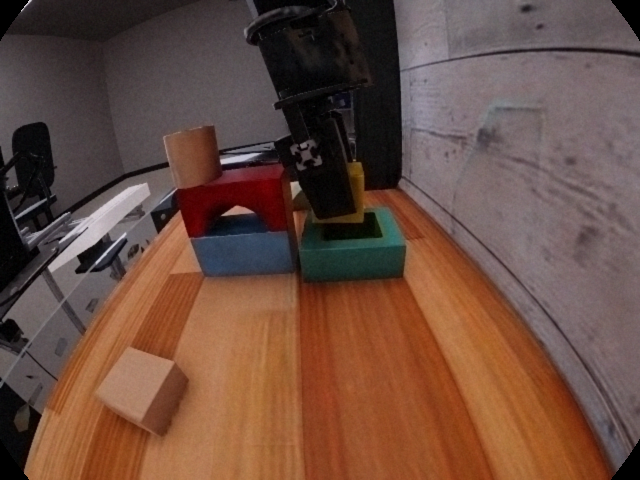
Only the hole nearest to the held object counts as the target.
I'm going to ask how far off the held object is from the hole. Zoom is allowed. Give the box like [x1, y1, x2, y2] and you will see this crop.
[270, 140, 400, 270]
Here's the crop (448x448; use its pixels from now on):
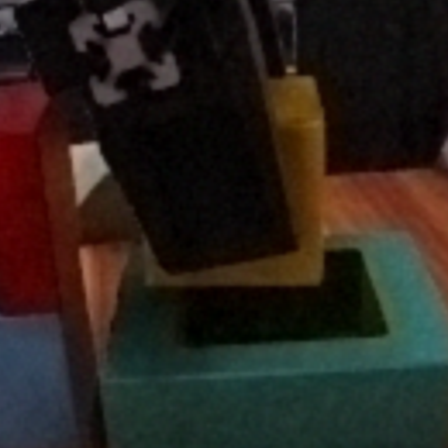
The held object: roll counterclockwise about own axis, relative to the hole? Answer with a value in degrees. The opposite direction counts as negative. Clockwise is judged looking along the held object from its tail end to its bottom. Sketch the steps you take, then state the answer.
Across its bottom, its midline runs from (154, 253) to (317, 252)
Matched to the hole, that would run from (154, 255) to (317, 250)
So it's rolled about 3° clockwise
Final answer: -3
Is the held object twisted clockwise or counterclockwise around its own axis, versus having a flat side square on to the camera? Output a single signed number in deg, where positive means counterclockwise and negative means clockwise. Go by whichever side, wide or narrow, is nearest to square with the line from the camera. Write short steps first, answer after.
Across its bottom, its midline runs from (154, 253) to (317, 252)
Square to the camera, that would run from (154, 255) to (317, 250)
So it's rolled about 2° clockwise
Final answer: -2
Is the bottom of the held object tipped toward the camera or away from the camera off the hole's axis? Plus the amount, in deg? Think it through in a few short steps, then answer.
If it were straight, the held object would be seen about 66° from end-on
It's seen about 65° from end-on
Its tail end leans 66 - 65 = 1° toward the camera, so its bottom points away from the camera
Final answer: Away, 1°
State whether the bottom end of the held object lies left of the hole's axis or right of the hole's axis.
Left
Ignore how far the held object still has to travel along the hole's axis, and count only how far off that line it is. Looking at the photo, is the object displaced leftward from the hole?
Yes
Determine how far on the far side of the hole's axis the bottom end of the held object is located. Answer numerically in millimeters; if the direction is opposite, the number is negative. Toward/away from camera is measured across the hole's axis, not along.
10.9
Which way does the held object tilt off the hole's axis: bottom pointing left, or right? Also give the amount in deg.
Left, 2°
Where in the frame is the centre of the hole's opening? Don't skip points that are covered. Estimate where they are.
(276, 293)
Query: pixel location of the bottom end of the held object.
(235, 252)
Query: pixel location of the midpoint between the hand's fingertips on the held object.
(245, 212)
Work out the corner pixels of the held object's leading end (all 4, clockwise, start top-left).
(162, 222), (313, 220), (322, 289), (145, 290)
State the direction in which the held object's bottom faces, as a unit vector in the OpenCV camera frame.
[0.06, 0.86, 0.51]
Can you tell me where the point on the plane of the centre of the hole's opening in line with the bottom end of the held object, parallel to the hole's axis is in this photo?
(236, 267)
